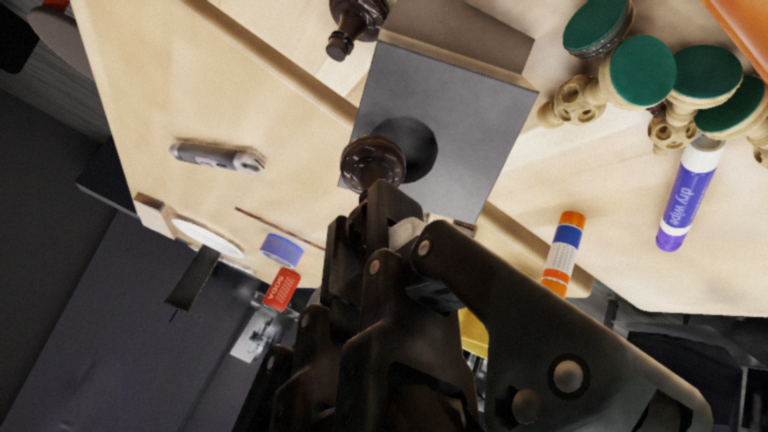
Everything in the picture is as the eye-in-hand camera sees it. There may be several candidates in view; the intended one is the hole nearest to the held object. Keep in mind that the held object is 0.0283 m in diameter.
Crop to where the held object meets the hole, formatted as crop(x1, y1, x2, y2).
crop(280, 50, 470, 240)
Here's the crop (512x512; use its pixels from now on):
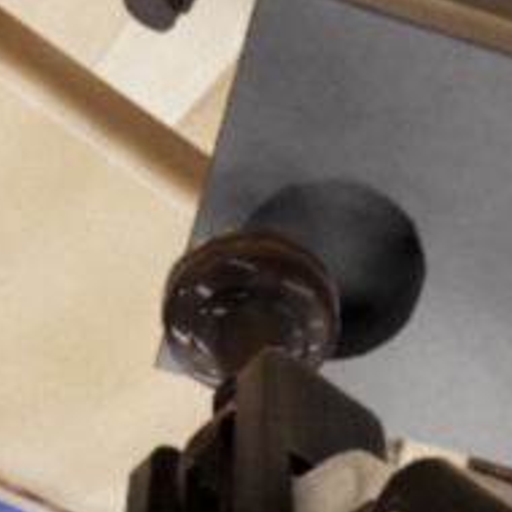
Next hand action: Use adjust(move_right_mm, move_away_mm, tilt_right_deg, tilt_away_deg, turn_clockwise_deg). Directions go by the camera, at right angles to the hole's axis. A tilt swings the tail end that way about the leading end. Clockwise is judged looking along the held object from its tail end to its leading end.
adjust(12.7, -0.4, -4, -10, 0)
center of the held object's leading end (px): (249, 301)
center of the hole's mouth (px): (327, 273)
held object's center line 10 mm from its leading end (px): (250, 337)
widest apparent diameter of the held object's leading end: 175 px
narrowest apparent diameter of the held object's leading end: 146 px
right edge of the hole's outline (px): (426, 278)
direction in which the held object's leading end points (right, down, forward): [-0.04, -0.65, 0.76]
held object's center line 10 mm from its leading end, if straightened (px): (246, 327)
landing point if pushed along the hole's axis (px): (253, 270)
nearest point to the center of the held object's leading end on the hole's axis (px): (328, 303)
